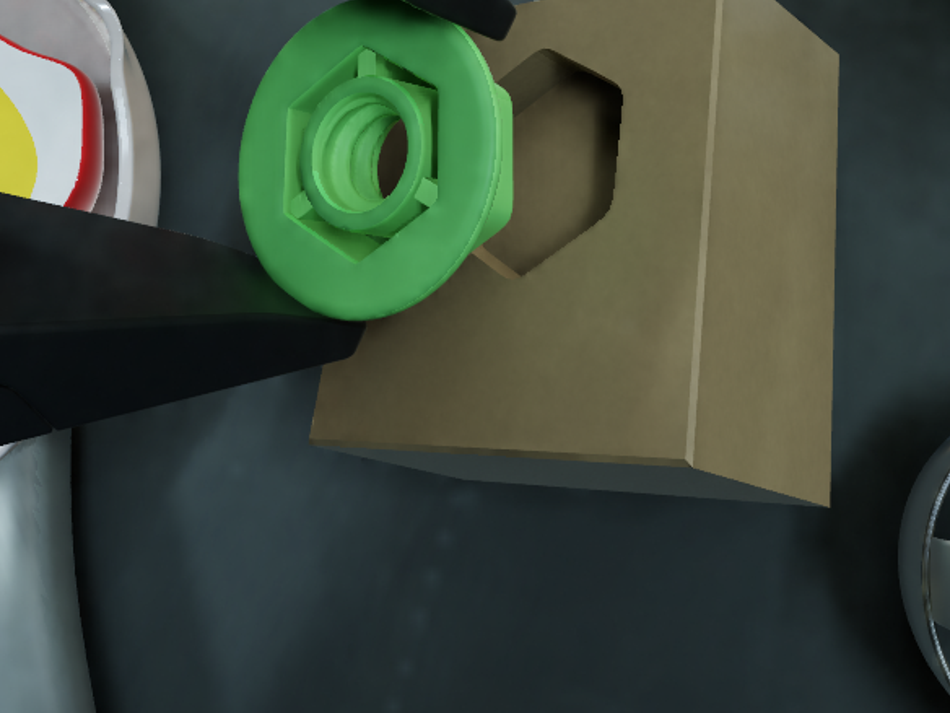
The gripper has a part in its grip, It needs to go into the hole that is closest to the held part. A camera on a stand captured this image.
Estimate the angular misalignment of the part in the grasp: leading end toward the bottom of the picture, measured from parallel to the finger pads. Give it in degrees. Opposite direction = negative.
-0.5

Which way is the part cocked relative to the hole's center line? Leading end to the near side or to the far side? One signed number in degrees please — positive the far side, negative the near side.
12.6

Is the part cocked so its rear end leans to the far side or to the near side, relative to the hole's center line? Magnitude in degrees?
Near side, 12.6 degrees

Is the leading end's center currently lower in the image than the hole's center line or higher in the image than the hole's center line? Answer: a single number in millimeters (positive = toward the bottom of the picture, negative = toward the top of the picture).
5.9

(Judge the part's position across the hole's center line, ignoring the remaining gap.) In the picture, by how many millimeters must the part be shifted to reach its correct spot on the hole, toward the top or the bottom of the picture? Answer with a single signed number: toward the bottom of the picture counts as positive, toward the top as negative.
-5.9 mm

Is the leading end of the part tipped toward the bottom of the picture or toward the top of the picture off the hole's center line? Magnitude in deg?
Up, 7.8 degrees

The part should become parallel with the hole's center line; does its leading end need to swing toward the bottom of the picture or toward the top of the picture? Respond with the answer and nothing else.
Down

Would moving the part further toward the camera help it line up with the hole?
Yes

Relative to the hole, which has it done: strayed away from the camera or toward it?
away

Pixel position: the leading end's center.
(423, 165)

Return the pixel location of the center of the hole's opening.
(528, 159)

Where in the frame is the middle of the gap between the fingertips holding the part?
(423, 148)

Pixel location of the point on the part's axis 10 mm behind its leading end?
(369, 154)

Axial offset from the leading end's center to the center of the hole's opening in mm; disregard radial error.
10.3 mm

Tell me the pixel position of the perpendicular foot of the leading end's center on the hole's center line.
(472, 129)

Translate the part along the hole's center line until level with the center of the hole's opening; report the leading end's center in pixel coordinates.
(481, 192)

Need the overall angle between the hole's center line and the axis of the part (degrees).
14.8 degrees
